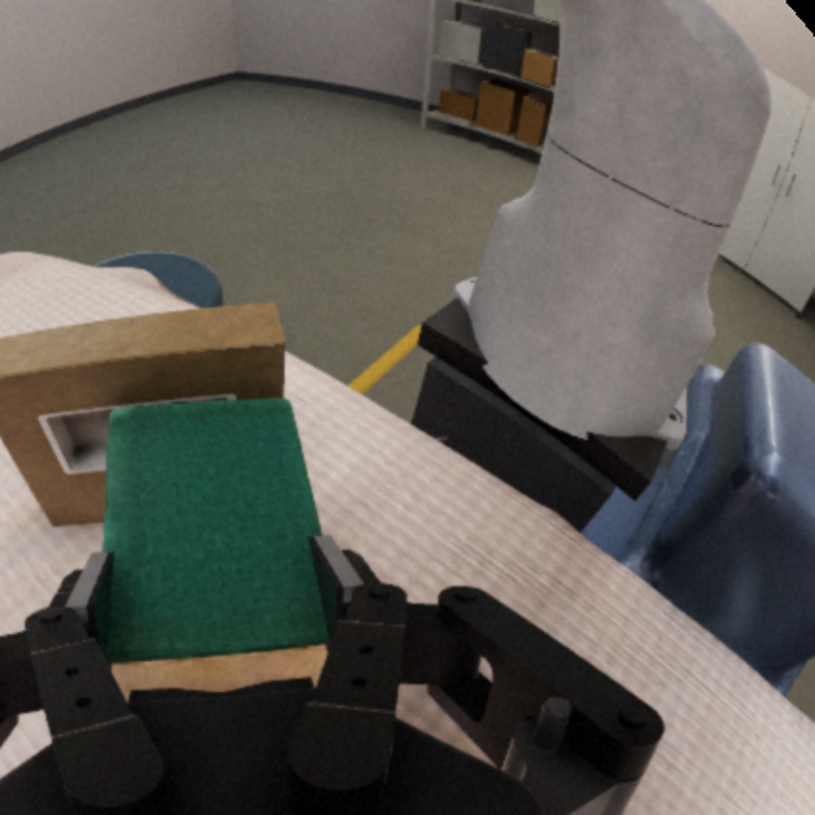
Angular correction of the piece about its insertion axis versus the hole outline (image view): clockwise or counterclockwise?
counterclockwise
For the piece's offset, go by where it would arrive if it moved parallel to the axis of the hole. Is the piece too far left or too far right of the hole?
right
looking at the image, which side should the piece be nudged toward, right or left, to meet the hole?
left
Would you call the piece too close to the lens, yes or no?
Yes
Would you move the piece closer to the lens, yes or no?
No
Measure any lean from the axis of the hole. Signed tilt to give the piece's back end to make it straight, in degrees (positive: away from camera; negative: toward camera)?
+7°
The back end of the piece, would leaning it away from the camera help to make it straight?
Yes
